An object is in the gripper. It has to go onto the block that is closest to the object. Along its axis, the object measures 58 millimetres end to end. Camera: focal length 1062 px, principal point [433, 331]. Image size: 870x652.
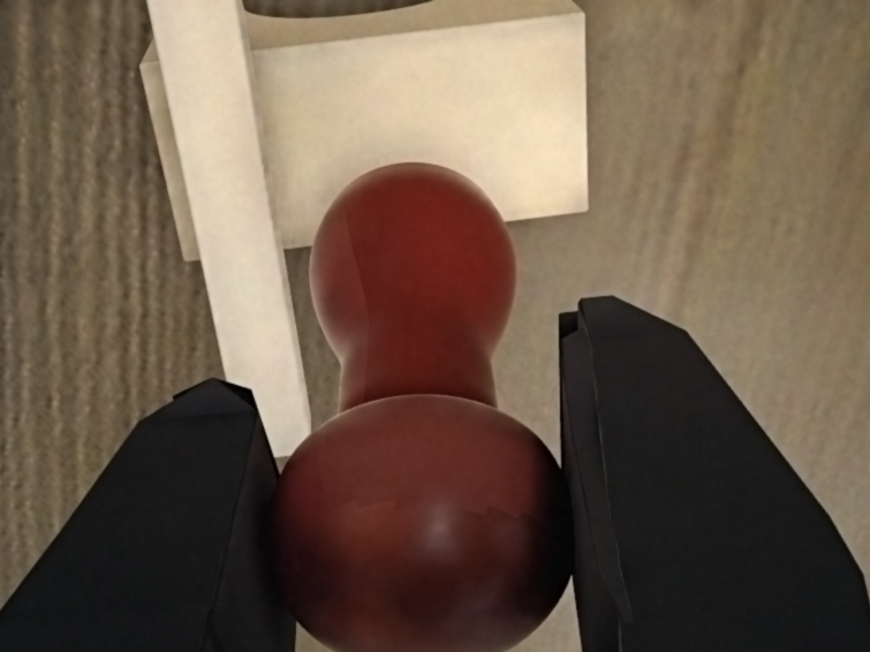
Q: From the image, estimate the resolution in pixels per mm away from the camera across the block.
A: 6.8
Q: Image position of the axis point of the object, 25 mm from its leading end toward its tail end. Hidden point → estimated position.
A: [416, 370]
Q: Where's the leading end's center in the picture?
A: [412, 239]
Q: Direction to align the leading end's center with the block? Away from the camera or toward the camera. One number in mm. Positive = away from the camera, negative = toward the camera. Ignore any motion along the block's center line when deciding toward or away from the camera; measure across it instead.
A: -4
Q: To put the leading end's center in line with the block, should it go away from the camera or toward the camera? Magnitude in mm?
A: 4 mm toward
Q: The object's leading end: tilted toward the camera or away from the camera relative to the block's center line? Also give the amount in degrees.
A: 8° toward
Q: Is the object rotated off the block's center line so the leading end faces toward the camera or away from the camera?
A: toward
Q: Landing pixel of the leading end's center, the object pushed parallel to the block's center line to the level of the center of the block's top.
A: [398, 173]
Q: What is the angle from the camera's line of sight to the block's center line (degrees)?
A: 20
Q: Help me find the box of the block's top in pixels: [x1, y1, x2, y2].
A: [254, 11, 589, 250]
